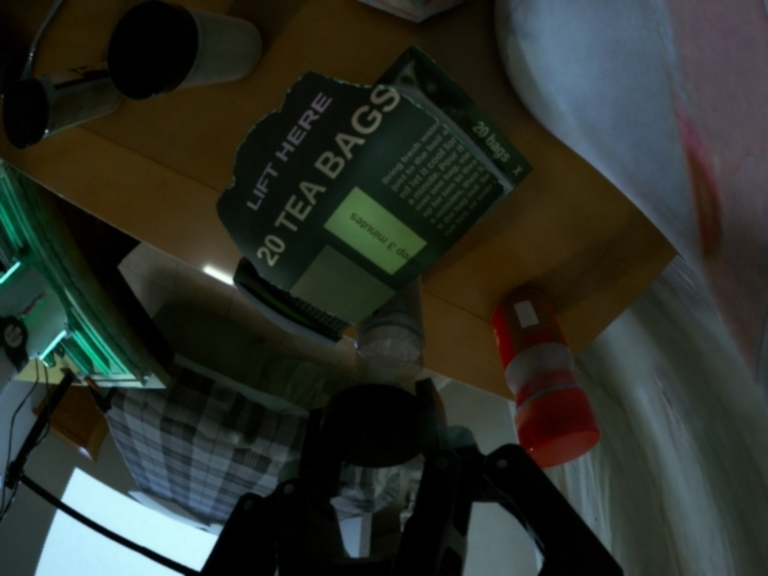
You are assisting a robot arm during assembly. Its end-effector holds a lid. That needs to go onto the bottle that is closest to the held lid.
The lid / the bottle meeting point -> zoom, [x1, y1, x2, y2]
[260, 220, 520, 480]
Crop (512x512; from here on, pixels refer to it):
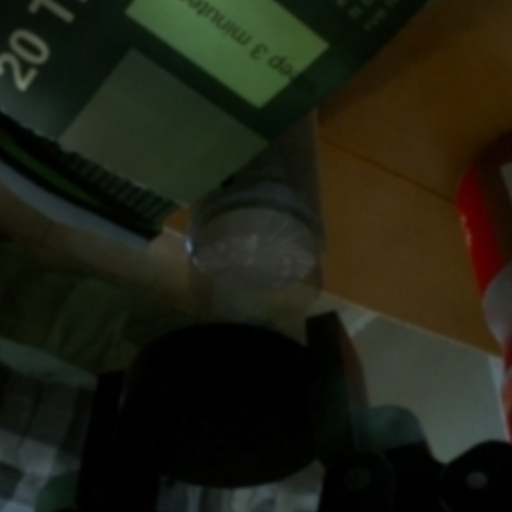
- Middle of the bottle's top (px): [256, 253]
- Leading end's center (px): [226, 392]
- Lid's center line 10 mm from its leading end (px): [225, 428]
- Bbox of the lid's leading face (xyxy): [123, 322, 328, 448]
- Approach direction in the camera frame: [0.04, -0.59, 0.80]
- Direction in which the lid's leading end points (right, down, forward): [0.00, -0.47, 0.88]
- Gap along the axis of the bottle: 59.5 mm
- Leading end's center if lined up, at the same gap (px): [249, 429]
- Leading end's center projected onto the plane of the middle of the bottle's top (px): [238, 210]
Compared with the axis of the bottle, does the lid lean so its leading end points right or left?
Left
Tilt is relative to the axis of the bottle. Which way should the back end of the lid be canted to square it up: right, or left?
It should be canted left.
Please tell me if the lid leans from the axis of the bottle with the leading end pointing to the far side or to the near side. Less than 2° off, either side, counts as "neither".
Far side
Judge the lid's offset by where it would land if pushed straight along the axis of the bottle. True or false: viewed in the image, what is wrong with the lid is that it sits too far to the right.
False
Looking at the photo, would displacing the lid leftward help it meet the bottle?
No
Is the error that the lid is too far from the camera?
No
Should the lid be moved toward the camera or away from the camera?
away from the camera
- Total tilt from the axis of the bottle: 8°
